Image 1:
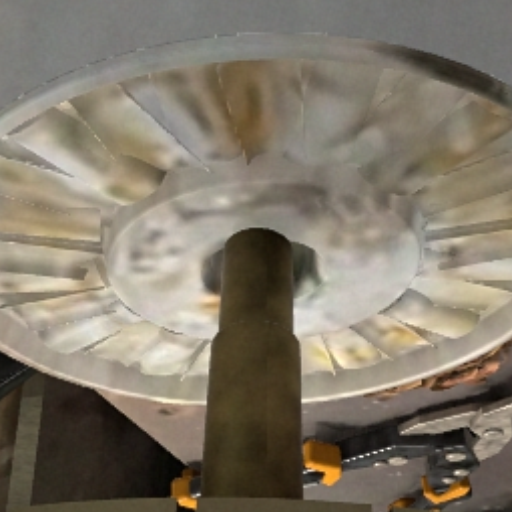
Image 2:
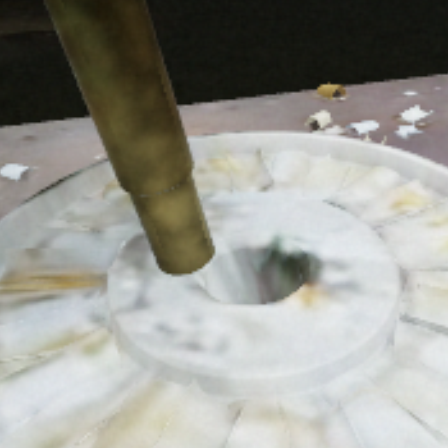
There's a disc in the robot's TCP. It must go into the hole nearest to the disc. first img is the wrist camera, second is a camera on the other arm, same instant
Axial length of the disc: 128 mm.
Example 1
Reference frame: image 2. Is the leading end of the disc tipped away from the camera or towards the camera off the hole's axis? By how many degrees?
Away, 1°
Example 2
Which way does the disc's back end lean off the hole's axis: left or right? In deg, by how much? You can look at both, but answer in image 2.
Left, 10°
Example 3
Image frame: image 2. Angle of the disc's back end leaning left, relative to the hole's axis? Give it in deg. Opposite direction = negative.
10
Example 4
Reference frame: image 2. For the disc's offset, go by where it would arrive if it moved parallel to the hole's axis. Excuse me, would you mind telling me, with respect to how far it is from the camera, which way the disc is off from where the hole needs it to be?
Too far from the camera
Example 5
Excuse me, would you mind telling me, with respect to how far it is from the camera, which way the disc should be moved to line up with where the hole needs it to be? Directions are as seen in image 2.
Nearer the camera
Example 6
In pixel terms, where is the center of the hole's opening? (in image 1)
(264, 273)
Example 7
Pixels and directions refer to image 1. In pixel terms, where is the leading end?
(258, 250)
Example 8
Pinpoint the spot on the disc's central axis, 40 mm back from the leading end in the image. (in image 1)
(253, 445)
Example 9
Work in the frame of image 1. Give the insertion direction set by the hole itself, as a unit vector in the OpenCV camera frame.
[-0.04, -0.80, 0.59]
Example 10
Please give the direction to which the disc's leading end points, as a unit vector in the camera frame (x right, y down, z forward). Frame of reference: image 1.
[0.01, -0.70, 0.71]
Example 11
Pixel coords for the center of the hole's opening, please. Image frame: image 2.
(251, 265)
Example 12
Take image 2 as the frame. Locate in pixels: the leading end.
(186, 256)
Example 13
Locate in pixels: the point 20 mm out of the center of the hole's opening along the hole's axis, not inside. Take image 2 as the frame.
(248, 188)
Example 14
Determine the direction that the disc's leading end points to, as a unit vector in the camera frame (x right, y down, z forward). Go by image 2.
[0.20, 0.76, 0.61]
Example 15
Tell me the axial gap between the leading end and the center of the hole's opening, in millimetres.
3 mm
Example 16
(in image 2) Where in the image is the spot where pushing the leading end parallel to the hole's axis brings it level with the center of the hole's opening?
(188, 267)
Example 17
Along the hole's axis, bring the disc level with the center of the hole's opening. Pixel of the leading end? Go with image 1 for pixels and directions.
(257, 236)
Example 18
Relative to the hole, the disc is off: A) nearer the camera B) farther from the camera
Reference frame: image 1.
A
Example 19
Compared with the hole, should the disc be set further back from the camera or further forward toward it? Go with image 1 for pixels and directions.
Further back
